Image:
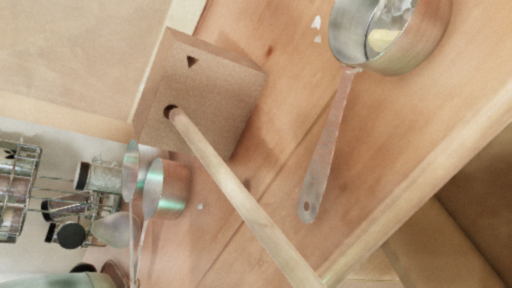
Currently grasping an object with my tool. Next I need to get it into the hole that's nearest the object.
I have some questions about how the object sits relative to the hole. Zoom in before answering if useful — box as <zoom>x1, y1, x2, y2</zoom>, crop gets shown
<zoom>140, 60, 240, 160</zoom>
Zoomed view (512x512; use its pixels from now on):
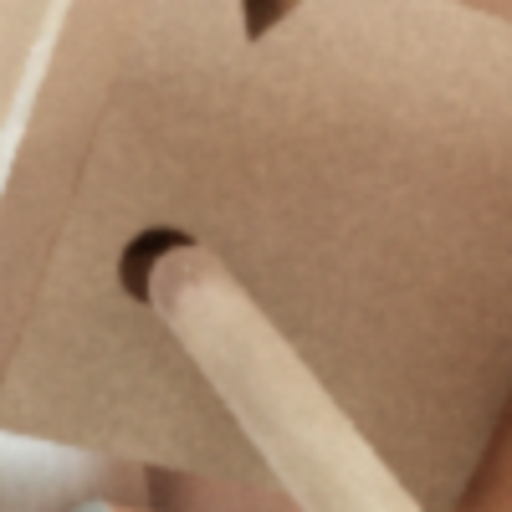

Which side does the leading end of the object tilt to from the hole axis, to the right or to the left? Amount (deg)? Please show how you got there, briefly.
Leading end at (178,271)
50 mm back along its center line: (312,448)
If it were straight, that would be at (249,437)
The difference has a component of 54.5 px to the right
At about 7.76 px/mm, that's 54.5 / 7.76 = 7.0 mm
Its back end leans asin(7.0 / 50) = 8° that way, so its leading end points to the left
Answer: left, 8°

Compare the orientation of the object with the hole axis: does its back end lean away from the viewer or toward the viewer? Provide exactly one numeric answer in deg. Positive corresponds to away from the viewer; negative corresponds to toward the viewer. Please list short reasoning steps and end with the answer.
Leading end at (178,271)
50 mm back along its center line: (312,448)
If it were straight, that would be at (249,437)
The difference has a component of 37.5 px away from the viewer
At about 6.45 px/mm, that's 37.5 / 6.45 = 5.8 mm
Its back end leans asin(5.8 / 50) = 7° that way, so its leading end points toward the viewer
Answer: +7

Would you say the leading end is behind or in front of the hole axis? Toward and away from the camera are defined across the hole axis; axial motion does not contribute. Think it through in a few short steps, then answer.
Leading end at (178,271), hole at (160,266)
Gap along the axis ≈ 19.7 mm
Pushed straight in, it lands at (154,218)
Its miss has a component of 47.1 px toward the viewer
Scale that way ≈ 5.74 px/mm
Offset = 47.1 / 5.74 = 8.2 mm
Answer: in front
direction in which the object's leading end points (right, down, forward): [-0.50, -0.52, 0.69]
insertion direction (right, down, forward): [-0.35, -0.49, 0.80]
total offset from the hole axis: 8.5 mm
